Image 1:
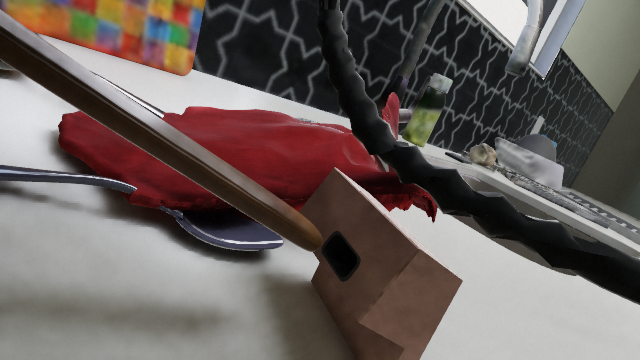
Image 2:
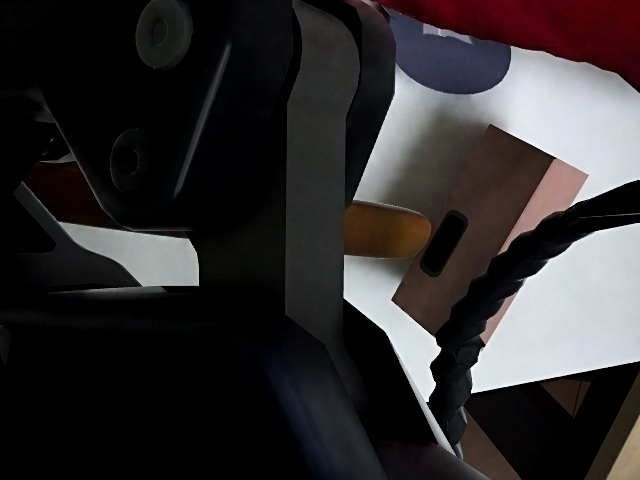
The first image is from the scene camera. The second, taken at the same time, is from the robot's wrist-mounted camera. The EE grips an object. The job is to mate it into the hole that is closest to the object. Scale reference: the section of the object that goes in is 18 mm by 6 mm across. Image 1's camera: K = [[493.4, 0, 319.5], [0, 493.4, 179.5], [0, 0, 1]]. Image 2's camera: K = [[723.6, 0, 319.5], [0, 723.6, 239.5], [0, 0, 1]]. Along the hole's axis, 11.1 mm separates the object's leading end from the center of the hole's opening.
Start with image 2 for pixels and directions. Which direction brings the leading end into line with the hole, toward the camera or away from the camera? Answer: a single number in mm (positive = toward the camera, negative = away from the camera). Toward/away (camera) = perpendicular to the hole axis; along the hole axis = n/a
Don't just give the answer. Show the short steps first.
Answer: Image 2: leading end at (423, 238), hole at (443, 243)
Image 1: leading end at (317, 241), hole at (339, 254)
Let g be the gap along the axis, d the offset away from image 2's camera, and s the offset downward in image 2
s ≈ 0.0 mm
In image 2 it looks 6.9 mm out along the axis: 0.6 g + 0.8 d = 6.9
In image 1 it looks 8.9 mm out along the axis: 0.81 g - 0.03 d - 0.59 s = 8.9
Solving: g = 11.0 mm, d = 0.4 mm
Answer: 0.4

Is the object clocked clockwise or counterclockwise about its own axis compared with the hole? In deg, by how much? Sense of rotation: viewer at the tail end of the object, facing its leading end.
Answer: 5° clockwise

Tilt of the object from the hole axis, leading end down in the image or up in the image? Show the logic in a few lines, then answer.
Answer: Leading end at (423, 238)
50 mm back along its center line: (318, 221)
If it were straight, that would be at (320, 207)
The difference has a component of 13.8 px down in the image
At about 3.43 px/mm, that's 13.8 / 3.43 = 4.0 mm
Its tail end leans asin(4.0 / 50) = 5° that way, so its leading end points up in the image
Answer: Up

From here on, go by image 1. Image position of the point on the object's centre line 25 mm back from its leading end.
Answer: (265, 206)

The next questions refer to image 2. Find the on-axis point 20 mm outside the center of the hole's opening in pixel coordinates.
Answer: (408, 233)

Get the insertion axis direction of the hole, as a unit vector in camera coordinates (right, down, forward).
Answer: [0.70, 0.18, 0.69]

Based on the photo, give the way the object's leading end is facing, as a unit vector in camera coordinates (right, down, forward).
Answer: [0.71, 0.09, 0.69]

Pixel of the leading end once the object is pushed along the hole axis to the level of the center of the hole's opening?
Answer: (442, 243)

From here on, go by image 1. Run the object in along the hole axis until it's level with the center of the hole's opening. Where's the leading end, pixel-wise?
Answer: (339, 255)

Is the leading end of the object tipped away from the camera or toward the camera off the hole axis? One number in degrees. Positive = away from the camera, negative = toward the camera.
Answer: 5

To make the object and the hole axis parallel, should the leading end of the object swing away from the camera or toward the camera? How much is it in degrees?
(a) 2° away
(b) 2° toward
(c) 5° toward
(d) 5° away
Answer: c
